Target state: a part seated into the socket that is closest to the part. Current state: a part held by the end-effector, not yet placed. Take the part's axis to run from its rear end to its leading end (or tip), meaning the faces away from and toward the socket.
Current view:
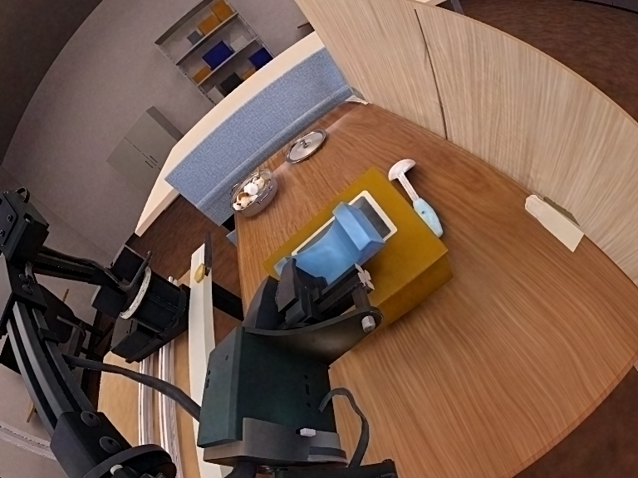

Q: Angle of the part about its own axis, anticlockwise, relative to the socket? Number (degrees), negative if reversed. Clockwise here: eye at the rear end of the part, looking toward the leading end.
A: -0.1
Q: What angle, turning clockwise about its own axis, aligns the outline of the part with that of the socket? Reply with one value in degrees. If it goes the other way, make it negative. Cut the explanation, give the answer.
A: -0.1
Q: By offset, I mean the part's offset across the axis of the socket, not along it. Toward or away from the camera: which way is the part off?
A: Toward the camera
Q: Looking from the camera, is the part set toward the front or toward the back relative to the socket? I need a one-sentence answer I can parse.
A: It is set toward the front.
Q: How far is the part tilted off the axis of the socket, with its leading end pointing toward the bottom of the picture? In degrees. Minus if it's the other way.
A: -4.6
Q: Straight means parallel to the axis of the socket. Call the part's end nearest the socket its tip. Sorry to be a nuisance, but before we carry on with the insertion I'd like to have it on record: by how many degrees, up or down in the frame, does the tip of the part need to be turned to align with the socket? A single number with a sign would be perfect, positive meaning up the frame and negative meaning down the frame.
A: -4.6°
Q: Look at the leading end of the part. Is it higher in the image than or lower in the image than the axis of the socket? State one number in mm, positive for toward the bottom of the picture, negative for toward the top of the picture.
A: 9.9
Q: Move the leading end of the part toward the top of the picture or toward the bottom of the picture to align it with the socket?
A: Up
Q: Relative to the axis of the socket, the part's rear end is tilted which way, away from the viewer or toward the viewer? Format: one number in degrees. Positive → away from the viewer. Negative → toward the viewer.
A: 4.6
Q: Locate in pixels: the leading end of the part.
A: (339, 256)
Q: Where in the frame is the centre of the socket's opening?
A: (341, 242)
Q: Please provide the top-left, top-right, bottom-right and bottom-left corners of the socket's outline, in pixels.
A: (294, 253), (362, 194), (393, 230), (320, 289)
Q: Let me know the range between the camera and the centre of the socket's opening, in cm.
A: 20.1 cm
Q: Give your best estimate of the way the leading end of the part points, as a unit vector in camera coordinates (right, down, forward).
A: [0.44, 0.07, 0.89]
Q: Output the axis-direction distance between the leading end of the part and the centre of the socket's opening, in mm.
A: 11.9 mm
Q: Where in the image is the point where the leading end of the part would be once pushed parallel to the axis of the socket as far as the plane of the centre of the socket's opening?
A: (344, 257)
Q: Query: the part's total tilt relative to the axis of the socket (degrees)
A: 6.5 deg
